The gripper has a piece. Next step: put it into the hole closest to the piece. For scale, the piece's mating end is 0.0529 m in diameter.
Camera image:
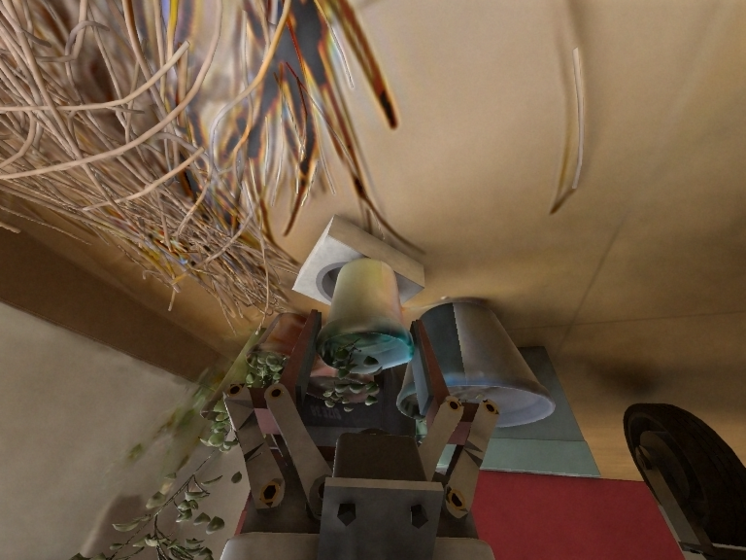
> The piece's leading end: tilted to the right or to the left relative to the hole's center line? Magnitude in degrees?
5° left

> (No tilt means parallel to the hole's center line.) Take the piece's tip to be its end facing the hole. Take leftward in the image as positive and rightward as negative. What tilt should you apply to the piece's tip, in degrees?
-5°

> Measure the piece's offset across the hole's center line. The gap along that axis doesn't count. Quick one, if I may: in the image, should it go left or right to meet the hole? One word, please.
left

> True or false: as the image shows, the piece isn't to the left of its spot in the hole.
True

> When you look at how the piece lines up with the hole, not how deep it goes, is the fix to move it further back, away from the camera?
Yes

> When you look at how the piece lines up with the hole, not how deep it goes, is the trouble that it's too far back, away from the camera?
No
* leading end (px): (366, 277)
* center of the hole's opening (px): (351, 288)
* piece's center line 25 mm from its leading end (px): (366, 299)
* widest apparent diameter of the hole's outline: 59 px
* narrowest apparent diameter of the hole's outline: 38 px
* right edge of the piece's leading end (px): (393, 280)
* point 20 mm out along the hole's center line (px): (347, 304)
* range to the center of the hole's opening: 23.0 cm
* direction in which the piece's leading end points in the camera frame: [0.00, -0.74, 0.67]
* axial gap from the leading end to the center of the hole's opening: 3.9 mm
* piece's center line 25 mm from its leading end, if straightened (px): (363, 299)
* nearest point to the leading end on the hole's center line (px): (350, 291)
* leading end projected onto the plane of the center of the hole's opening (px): (367, 273)
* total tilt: 5°
